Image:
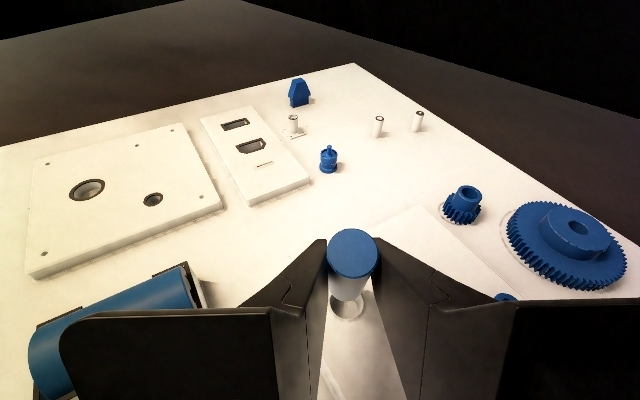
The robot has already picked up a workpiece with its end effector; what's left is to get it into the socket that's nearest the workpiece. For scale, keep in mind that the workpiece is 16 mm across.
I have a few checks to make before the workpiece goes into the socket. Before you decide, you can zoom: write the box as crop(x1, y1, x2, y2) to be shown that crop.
crop(210, 180, 410, 380)
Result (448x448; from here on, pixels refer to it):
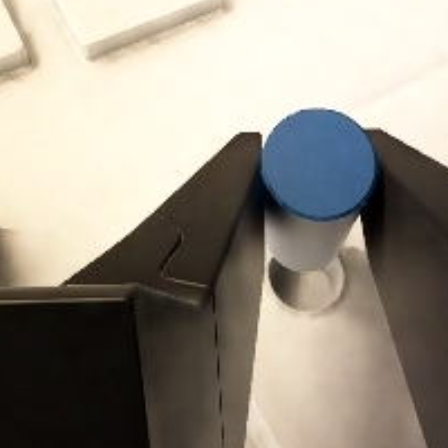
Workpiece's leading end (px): [303, 231]
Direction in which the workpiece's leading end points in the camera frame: [0.03, 0.46, 0.89]

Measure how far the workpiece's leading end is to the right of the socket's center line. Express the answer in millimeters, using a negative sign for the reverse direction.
-2.4

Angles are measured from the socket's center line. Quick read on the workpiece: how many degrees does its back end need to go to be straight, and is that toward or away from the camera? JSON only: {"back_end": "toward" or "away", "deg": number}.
{"back_end": "away", "deg": 15}

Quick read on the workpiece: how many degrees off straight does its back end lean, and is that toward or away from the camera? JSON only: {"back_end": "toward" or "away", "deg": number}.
{"back_end": "toward", "deg": 15}
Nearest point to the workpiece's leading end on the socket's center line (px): [314, 234]
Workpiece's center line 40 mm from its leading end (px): [315, 179]
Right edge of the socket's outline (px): [343, 283]
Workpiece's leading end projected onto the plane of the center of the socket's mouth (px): [295, 270]
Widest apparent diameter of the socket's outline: 76 px
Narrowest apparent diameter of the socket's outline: 70 px
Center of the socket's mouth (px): [306, 273]
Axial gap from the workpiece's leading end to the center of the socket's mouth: 19.3 mm
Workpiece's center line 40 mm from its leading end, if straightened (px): [326, 116]
